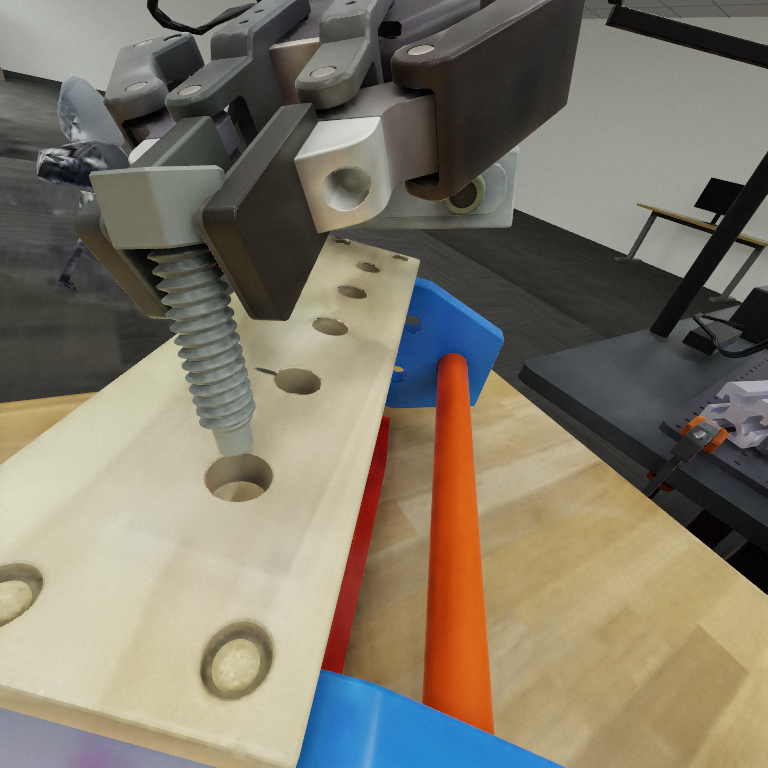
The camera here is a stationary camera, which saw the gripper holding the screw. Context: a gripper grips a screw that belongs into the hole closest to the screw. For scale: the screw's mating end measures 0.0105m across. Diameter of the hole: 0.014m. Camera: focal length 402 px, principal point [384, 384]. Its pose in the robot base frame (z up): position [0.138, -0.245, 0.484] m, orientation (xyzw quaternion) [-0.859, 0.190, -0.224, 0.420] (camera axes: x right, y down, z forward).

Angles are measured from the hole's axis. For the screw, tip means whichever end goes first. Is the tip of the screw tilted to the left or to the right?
The tip is tilted to the right.

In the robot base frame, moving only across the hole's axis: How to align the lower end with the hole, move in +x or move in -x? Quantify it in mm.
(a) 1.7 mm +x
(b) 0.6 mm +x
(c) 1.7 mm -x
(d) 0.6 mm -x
b

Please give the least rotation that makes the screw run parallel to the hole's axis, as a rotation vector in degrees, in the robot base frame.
[15, 10, 0]

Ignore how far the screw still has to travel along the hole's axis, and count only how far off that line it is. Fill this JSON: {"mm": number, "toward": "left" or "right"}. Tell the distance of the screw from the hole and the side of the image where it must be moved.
{"mm": 0.8, "toward": "right"}

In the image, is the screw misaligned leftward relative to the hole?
Yes

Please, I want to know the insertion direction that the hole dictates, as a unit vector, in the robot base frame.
[0.00, 0.00, -1.00]

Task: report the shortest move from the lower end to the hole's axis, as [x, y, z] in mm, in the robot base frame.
[0.6, -0.7, 0.0]

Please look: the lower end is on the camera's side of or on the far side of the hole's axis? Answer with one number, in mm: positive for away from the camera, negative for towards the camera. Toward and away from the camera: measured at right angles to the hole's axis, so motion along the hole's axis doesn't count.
0.5

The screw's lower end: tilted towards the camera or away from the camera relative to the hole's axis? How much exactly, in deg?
towards, 11°

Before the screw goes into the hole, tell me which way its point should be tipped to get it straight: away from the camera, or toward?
Away
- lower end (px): [237, 447]
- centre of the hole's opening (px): [240, 475]
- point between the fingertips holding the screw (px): [186, 277]
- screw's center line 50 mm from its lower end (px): [165, 181]
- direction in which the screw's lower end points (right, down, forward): [0.06, 0.89, 0.45]
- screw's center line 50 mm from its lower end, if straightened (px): [245, 193]
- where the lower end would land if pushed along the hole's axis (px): [236, 473]
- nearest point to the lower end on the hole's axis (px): [241, 448]
